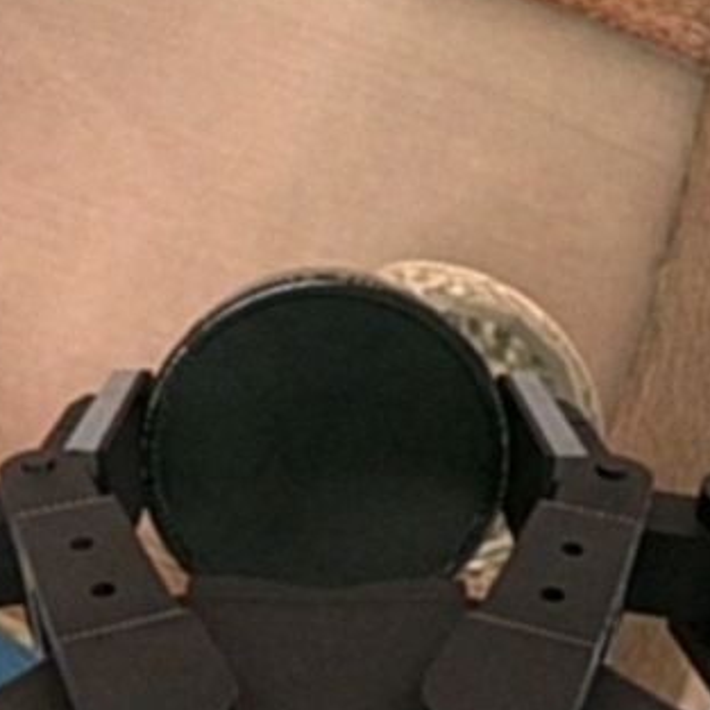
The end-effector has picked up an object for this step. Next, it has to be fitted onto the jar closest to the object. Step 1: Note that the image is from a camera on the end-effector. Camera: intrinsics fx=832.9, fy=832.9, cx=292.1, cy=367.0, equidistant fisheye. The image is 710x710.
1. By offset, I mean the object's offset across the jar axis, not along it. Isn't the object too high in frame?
No

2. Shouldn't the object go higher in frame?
Yes

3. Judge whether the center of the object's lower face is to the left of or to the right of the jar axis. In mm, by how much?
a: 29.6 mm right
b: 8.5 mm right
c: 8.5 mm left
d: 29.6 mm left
d

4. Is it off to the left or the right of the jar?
left

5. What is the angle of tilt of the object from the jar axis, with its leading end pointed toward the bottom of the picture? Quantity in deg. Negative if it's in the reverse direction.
-19

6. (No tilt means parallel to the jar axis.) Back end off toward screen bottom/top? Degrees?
Toward screen bottom, 19°
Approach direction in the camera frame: [0.03, 0.13, 0.99]

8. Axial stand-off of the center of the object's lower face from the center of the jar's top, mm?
Can't tell exactly from nearly end-on: roughly 11 to 30 mm. A side view would settle it.
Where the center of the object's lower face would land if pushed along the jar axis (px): [322, 442]
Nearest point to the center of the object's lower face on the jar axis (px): [476, 423]
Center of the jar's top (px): [460, 428]
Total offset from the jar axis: 29.8 mm
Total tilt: 19 deg
